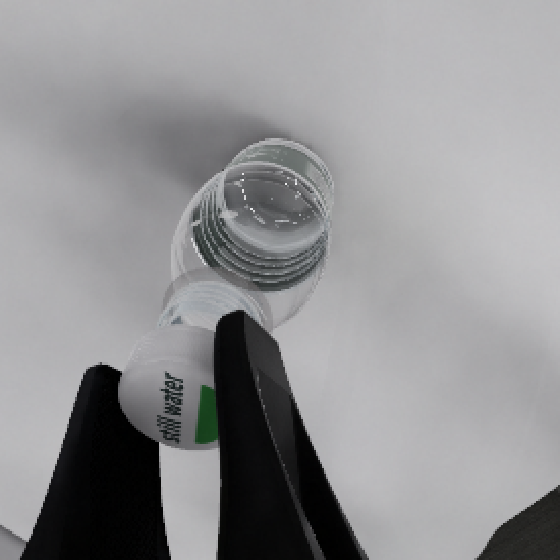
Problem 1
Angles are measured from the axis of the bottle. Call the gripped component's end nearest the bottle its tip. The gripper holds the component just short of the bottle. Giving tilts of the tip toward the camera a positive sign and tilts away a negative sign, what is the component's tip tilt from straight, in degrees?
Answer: +5°

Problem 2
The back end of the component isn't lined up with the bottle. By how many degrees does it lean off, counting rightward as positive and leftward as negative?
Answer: +6°

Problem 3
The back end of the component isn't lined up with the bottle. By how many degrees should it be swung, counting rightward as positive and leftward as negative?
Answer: -6°

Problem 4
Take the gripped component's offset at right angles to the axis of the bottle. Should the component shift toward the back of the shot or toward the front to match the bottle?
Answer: Toward the front

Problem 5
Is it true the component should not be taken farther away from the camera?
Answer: Yes

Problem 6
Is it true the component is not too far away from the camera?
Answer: No
